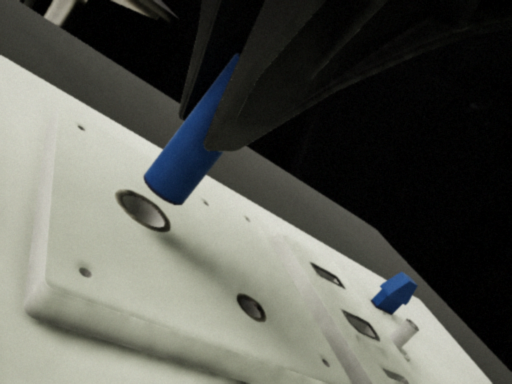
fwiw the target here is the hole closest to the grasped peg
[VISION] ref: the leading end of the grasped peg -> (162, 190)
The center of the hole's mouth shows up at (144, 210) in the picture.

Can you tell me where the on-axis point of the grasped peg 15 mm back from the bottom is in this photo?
(190, 155)
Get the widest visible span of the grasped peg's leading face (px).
48
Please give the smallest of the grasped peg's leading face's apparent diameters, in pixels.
16
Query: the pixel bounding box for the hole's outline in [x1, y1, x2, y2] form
[122, 193, 165, 227]
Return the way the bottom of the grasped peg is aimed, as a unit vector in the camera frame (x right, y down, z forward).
[-0.62, 0.75, 0.22]
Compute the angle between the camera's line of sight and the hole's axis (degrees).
67
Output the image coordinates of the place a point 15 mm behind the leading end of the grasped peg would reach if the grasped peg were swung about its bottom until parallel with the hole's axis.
(190, 154)
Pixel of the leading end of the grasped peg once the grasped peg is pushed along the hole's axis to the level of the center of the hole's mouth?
(141, 218)
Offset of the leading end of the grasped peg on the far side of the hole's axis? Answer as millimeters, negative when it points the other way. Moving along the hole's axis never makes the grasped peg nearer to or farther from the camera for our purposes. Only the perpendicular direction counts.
-6.7
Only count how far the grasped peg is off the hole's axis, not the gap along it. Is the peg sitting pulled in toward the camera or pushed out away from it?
Pulled in toward the camera, 6.7 mm.
